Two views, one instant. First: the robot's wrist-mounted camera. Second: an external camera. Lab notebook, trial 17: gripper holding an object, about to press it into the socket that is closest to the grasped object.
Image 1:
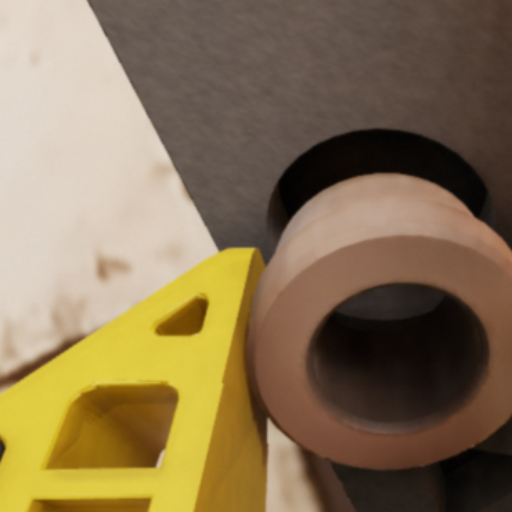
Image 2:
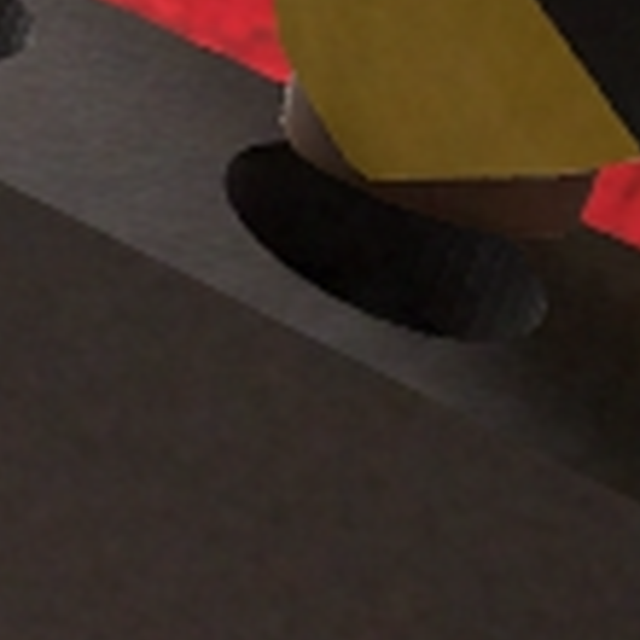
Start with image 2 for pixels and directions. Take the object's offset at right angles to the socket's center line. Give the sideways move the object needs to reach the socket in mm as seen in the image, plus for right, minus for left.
-2 mm
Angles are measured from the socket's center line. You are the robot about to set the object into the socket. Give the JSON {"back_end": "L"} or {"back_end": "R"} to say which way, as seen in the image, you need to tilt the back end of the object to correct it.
{"back_end": "R"}
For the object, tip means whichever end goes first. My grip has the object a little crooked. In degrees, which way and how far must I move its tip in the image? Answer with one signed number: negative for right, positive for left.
5°
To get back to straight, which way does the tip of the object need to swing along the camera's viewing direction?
Away from the camera
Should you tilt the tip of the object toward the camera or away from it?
away
